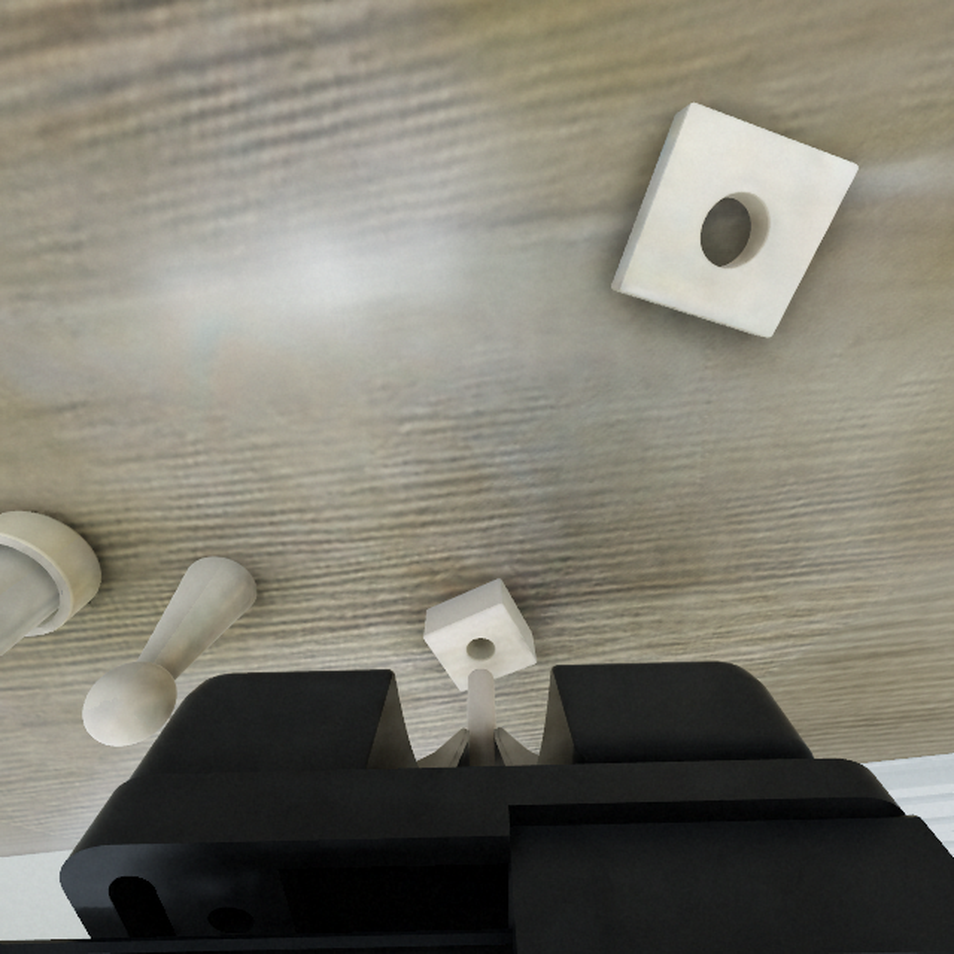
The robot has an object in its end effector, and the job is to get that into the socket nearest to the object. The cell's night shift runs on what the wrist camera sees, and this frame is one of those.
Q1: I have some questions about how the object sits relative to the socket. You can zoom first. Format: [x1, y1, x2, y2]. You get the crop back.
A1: [390, 620, 560, 790]
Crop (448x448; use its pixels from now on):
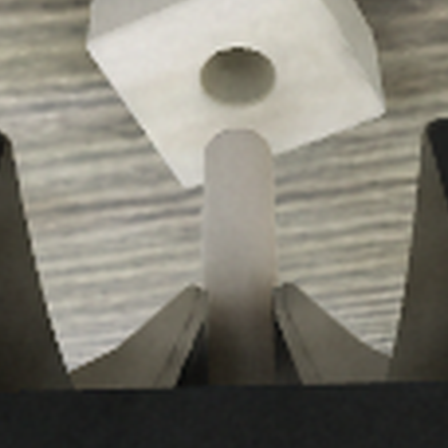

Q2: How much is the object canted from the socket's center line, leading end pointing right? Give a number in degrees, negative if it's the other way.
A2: +1

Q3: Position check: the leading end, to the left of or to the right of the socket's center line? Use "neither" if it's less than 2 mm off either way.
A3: neither

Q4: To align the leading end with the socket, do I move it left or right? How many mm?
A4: right, 0.3 mm

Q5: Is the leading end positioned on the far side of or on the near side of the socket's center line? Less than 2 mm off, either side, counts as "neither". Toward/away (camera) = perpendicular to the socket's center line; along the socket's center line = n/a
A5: far side

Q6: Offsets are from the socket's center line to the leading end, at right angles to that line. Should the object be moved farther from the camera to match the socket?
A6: No

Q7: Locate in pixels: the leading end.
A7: (237, 151)

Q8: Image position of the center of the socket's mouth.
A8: (238, 79)

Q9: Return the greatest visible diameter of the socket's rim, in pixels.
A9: 75 px

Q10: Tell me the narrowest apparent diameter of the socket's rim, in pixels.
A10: 58 px

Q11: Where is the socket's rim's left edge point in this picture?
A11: (200, 81)

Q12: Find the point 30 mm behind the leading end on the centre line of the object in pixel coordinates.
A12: (239, 368)

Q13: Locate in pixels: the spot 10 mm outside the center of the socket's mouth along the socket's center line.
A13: (240, 138)

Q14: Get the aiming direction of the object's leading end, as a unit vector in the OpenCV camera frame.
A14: [0.00, -0.40, 0.92]

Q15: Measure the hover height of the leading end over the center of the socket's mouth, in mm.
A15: 4.8 mm

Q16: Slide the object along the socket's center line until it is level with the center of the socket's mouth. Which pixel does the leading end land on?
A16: (236, 124)

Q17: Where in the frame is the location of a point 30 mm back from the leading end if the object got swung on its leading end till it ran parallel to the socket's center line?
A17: (244, 366)

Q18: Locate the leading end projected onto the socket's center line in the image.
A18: (239, 106)
